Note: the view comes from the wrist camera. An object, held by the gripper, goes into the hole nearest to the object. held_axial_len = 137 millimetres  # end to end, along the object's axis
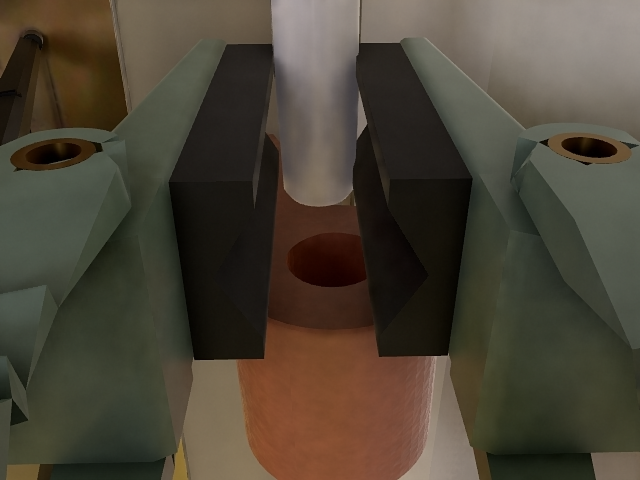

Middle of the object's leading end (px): (319, 192)
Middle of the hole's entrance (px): (334, 258)
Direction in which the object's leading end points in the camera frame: [0.02, 0.84, 0.54]
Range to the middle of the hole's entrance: 11.0 cm
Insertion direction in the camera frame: [0.03, 0.84, 0.54]
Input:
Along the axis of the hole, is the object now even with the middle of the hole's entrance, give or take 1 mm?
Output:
No
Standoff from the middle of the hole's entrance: 0.012 m
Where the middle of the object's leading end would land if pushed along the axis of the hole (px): (321, 250)
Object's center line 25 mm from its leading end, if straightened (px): (314, 45)
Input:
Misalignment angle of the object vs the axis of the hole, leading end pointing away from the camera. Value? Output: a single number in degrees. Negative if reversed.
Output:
0
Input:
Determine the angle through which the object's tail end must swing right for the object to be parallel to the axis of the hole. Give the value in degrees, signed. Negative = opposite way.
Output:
0
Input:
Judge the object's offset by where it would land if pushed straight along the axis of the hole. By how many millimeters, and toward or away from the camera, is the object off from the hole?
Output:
3 mm away from the camera.
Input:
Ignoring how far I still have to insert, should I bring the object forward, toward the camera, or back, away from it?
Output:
I should bring it forward.
